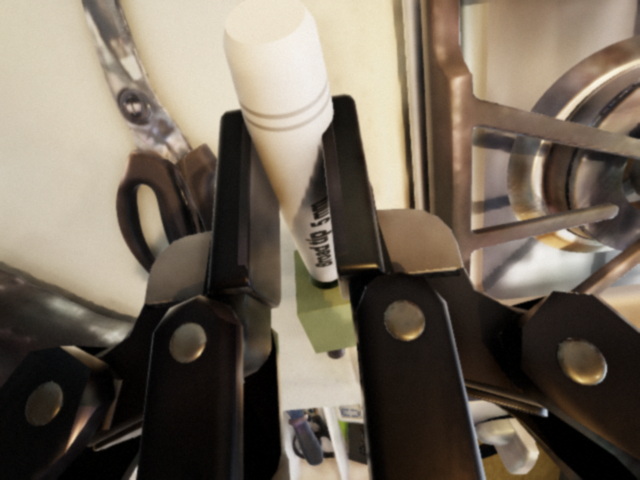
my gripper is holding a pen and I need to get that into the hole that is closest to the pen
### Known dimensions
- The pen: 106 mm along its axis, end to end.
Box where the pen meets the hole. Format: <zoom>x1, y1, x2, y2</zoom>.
<zoom>200, 110, 440, 350</zoom>
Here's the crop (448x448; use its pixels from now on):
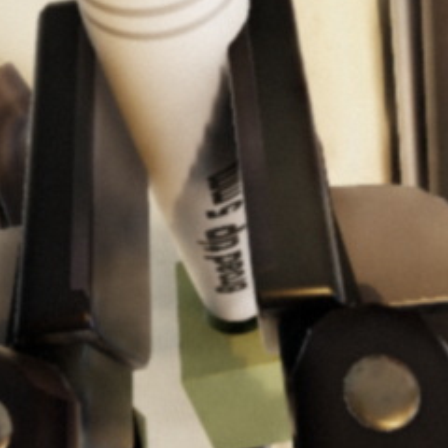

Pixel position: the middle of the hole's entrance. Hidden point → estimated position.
(238,304)

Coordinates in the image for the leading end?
(235,286)

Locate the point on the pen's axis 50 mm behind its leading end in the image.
(211,194)

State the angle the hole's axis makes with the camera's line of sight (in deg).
40°

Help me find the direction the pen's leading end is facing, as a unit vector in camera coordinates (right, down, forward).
[0.10, 0.39, 0.92]

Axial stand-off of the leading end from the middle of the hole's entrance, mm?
6.4 mm

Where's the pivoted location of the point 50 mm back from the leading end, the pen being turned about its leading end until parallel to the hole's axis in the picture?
(186,118)

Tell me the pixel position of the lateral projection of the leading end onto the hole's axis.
(234,288)

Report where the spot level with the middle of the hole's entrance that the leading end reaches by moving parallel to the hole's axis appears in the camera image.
(239,302)

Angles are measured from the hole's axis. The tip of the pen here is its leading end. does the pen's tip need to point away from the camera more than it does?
no

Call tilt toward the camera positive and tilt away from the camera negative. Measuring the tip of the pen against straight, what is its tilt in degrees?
-23°

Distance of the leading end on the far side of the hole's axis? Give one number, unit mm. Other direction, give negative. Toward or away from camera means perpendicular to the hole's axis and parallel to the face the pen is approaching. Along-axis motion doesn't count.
+0.5

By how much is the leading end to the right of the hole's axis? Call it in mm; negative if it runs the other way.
+0.4

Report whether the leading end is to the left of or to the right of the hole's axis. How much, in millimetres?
Right, 0.4 mm
